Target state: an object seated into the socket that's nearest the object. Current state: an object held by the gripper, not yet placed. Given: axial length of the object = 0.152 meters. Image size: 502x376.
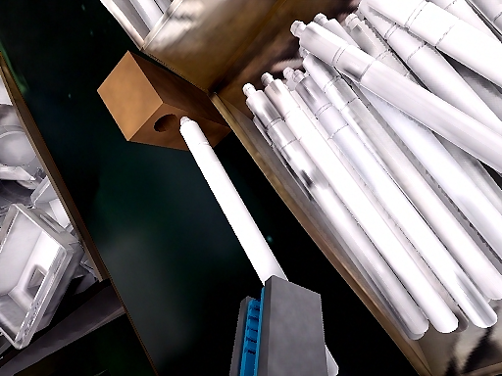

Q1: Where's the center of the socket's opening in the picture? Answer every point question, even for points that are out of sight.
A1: (166, 123)
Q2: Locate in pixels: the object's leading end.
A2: (184, 119)
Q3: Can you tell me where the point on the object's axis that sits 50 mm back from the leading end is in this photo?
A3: (216, 177)
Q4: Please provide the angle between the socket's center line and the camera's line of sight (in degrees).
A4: 58°
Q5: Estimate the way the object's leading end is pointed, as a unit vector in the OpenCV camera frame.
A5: [-0.46, -0.74, 0.48]
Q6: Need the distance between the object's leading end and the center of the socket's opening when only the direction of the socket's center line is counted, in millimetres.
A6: 1.8 mm
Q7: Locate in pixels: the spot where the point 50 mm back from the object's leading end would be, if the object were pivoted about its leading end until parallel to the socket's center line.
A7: (227, 183)
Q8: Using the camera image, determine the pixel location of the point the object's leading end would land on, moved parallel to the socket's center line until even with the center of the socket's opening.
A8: (183, 117)
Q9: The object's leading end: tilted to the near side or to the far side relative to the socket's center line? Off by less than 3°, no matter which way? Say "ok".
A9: Far side
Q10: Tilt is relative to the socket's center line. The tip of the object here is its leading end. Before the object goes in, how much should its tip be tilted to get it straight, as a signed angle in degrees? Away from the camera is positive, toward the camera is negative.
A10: -16°
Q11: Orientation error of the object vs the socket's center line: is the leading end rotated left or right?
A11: Right
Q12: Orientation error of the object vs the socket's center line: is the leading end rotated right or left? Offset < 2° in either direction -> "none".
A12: Right
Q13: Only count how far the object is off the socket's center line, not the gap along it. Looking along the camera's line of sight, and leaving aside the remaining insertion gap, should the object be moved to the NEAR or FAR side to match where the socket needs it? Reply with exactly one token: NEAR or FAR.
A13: NEAR
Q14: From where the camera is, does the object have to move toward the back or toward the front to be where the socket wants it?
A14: front
